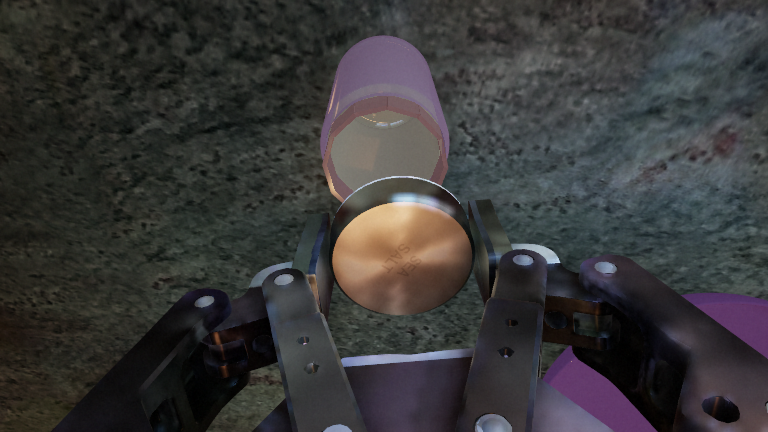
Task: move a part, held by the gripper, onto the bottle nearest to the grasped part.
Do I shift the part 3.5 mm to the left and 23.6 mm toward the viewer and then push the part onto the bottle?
Yes. It's already straight, so go ahead.
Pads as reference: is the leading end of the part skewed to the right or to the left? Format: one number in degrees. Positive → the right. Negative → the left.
-1
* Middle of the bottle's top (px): (385,166)
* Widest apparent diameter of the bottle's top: 124 px
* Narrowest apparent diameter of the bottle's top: 112 px
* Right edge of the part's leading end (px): (469,232)
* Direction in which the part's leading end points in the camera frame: [-0.03, -0.52, 0.85]
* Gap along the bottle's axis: 3.7 mm
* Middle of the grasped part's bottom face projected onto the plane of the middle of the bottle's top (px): (399,230)
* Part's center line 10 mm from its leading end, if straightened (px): (401,253)
